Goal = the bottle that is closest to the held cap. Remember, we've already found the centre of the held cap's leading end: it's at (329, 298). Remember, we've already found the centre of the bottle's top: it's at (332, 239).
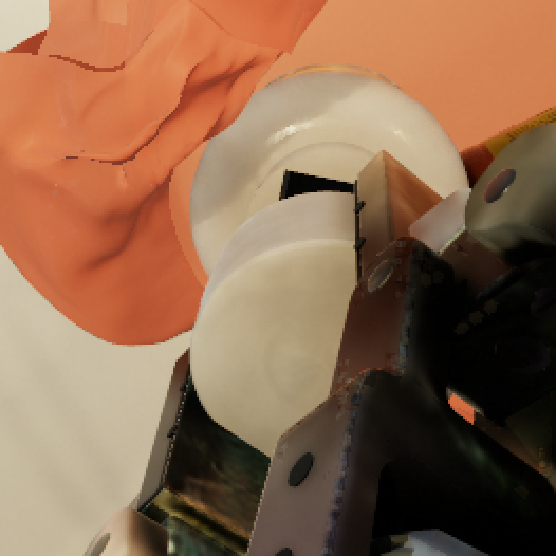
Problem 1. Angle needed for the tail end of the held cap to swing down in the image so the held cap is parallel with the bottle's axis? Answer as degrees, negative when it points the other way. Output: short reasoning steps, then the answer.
Leading end at (329, 298)
10 mm back along its center line: (328, 330)
If it were straight, that would be at (328, 316)
The difference has a component of 14.6 px down in the image
At about 6.27 px/mm, that's 14.6 / 6.27 = 2.3 mm
Its tail end leans asin(2.3 / 10) = 13° that way, so its leading end points up in the image
Final answer: -13

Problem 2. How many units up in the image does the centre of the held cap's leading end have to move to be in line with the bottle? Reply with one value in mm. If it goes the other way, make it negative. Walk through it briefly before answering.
Leading end at (329, 298), bottle at (332, 239)
Gap along the axis ≈ 12.4 mm
Pushed straight on, it lands at (330, 279)
Its miss has a component of 39.7 px down in the image
Scale that way ≈ 5.53 px/mm
Offset = 39.7 / 5.53 = 7.2 mm
Final answer: 7.2

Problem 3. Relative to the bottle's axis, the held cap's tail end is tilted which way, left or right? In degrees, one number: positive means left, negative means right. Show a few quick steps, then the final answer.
Leading end at (329, 298)
10 mm back along its center line: (328, 330)
If it were straight, that would be at (328, 316)
The difference has a component of 0.6 px left
At about 6.53 px/mm, that's 0.6 / 6.53 = 0.1 mm
Its tail end leans asin(0.1 / 10) = 1° that way, so its leading end points right
Final answer: 1

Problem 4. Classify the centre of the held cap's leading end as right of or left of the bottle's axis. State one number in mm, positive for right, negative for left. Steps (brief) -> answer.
Leading end at (329, 298), bottle at (332, 239)
Gap along the axis ≈ 12.4 mm
Pushed straight on, it lands at (330, 279)
Its miss has a component of 2.8 px left
Scale that way ≈ 5.7 px/mm
Offset = 2.8 / 5.7 = 0.5 mm
Final answer: -0.5
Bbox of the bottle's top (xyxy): [242, 151, 420, 325]
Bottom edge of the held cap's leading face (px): (331, 396)
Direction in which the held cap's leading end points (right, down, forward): [-0.09, -0.38, 0.92]
